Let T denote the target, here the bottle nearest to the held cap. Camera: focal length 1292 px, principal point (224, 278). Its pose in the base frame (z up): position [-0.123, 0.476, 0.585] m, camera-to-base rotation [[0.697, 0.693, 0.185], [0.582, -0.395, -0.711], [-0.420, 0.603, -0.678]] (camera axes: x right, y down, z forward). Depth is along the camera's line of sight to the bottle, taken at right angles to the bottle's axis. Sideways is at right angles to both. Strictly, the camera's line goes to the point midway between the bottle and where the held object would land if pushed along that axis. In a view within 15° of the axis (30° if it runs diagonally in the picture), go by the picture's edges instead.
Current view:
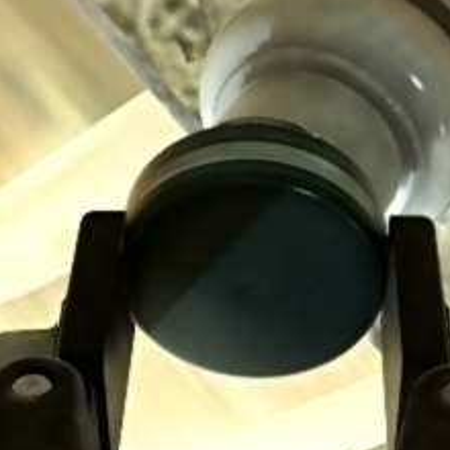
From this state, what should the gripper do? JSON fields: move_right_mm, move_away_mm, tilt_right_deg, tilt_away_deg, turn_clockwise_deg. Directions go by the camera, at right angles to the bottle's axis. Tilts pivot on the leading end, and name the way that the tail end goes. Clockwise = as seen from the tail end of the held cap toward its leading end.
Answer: {"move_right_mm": 0.4, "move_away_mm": 1.7, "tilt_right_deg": -18, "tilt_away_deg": 10, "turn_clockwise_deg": 0}
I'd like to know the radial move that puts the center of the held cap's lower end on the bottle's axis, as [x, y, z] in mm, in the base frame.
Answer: [0.8, -1.6, 0.0]
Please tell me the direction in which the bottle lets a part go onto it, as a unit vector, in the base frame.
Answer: [0.00, 0.00, -1.00]
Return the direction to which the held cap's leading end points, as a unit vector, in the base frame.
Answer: [-0.26, -0.24, -0.94]
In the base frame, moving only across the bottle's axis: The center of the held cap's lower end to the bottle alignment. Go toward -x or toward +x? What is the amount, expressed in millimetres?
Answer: 0.8 mm +x
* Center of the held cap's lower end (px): (255, 229)
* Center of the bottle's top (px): (278, 201)
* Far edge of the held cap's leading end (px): (203, 315)
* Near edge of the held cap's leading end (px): (313, 133)
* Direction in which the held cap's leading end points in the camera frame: [0.07, -0.65, 0.75]
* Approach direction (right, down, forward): [0.42, -0.60, 0.68]
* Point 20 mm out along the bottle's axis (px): (225, 276)
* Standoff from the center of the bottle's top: 10.1 mm
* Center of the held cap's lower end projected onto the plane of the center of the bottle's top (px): (280, 193)
